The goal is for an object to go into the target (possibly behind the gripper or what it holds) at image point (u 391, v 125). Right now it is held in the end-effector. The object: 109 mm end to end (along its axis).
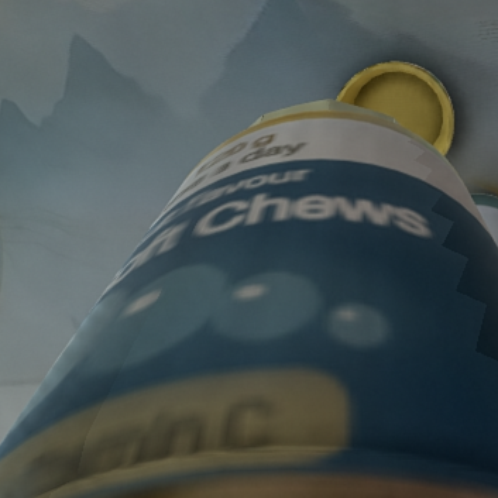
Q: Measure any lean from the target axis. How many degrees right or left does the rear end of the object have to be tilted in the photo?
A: 13.2° left.
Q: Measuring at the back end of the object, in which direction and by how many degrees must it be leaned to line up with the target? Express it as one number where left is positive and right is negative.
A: +13.2°
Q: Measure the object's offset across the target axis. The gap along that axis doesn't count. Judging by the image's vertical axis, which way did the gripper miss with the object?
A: Up
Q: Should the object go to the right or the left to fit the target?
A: It should go to the left.
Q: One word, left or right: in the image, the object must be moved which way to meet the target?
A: left
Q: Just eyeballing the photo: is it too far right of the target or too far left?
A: It's too far right.
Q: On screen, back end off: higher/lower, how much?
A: Lower, 6.4°
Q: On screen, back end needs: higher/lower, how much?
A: Higher, 6.4°
